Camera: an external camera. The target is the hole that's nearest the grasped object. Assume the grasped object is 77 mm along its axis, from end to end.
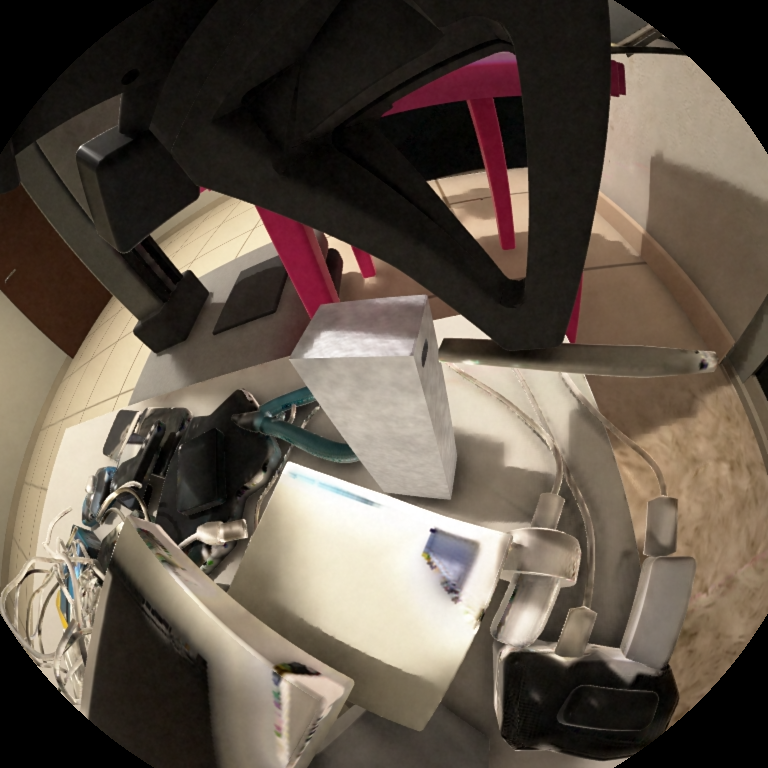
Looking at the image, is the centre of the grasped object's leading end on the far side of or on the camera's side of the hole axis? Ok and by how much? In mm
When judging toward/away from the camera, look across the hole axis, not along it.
1.7 mm to the camera's side
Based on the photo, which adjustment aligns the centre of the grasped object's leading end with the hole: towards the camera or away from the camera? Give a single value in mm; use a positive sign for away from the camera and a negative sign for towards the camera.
1.7
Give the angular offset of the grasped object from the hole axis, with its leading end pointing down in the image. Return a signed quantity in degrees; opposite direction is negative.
-1
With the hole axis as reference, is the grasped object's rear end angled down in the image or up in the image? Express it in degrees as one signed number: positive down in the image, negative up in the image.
1
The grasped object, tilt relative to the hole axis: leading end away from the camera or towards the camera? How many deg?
4° away
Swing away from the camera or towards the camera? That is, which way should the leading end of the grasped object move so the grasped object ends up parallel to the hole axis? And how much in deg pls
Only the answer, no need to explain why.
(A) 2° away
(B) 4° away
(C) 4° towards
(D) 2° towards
C
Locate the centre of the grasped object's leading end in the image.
[438, 349]
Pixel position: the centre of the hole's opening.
[424, 352]
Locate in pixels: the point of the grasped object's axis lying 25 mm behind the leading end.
[538, 352]
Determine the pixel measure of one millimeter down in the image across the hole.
3.8
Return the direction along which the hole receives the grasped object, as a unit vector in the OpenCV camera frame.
[-0.94, -0.01, 0.35]
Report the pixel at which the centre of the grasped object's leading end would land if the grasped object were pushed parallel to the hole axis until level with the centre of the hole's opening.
[423, 350]
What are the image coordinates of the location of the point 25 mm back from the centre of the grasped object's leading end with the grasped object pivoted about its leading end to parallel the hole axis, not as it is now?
[537, 349]
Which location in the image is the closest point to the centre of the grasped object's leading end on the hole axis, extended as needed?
[439, 352]
